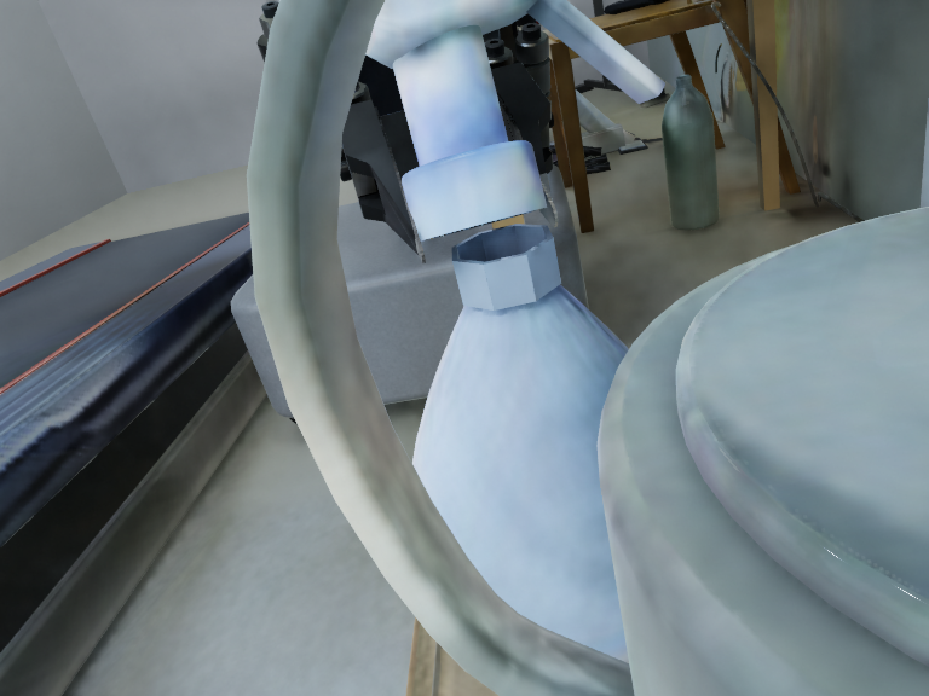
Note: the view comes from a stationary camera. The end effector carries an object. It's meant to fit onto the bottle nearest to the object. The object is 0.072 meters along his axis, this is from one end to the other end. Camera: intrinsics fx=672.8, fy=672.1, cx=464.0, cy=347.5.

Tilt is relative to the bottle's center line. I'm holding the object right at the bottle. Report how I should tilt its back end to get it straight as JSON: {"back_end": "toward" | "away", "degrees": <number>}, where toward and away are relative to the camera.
{"back_end": "toward", "degrees": 17.4}
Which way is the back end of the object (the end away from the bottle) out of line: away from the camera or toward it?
Away from the camera
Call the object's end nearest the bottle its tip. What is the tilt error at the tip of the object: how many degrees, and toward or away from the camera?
17.4° toward the camera
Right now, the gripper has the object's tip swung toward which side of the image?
Right
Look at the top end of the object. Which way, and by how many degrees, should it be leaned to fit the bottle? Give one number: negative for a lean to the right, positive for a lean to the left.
-1.7°
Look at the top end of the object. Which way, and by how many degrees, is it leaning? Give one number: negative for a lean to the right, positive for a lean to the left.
+1.7°
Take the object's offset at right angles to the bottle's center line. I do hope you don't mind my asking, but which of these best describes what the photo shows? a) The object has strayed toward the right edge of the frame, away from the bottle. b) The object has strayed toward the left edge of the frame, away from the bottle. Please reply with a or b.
b
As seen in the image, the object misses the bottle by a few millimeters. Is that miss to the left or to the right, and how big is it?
To the left, 3.5 mm
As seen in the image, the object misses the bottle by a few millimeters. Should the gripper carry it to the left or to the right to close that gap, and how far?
To the right, 3.5 mm
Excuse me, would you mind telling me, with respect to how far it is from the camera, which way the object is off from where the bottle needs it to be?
Too near the camera
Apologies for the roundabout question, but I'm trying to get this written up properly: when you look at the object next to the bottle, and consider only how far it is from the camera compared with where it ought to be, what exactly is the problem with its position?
It's too close to the camera
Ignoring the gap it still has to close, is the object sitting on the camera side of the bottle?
Yes
